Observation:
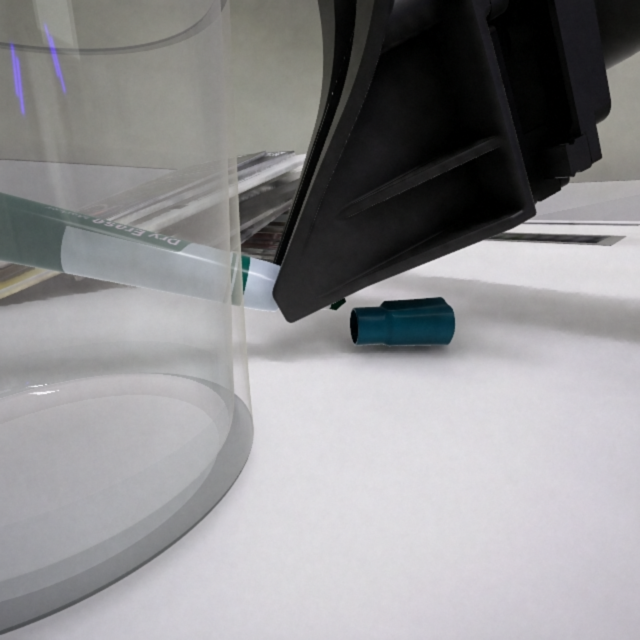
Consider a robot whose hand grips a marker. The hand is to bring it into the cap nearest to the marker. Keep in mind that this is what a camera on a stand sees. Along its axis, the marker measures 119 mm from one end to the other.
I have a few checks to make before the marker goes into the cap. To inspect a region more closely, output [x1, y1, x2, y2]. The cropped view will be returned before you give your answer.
[270, 230, 420, 380]
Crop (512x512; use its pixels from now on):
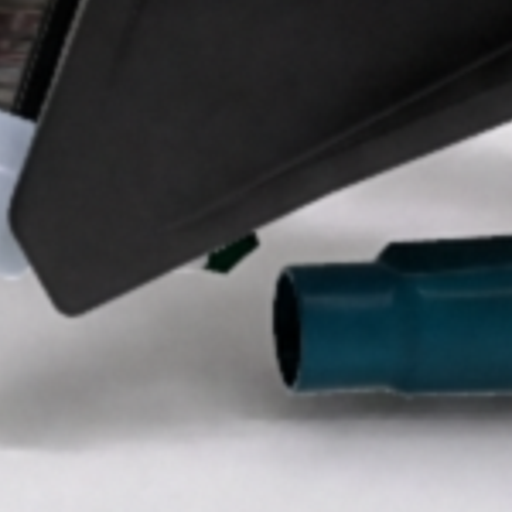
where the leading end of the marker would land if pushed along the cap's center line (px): [287, 246]
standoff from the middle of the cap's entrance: 3.8 mm
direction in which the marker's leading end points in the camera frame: [0.94, 0.20, 0.28]
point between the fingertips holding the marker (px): [22, 244]
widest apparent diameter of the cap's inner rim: 115 px
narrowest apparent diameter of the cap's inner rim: 26 px
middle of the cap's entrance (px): [286, 330]
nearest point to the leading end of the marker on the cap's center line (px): [252, 332]
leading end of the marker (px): [252, 247]
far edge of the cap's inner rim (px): [274, 329]

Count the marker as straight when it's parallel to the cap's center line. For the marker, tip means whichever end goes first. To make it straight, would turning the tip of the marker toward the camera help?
Yes

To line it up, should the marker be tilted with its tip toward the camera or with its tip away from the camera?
Tilt it 8° with its tip toward the camera.
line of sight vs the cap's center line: 77 degrees

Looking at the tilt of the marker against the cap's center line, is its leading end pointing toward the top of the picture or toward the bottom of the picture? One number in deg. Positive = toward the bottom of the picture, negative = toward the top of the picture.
14
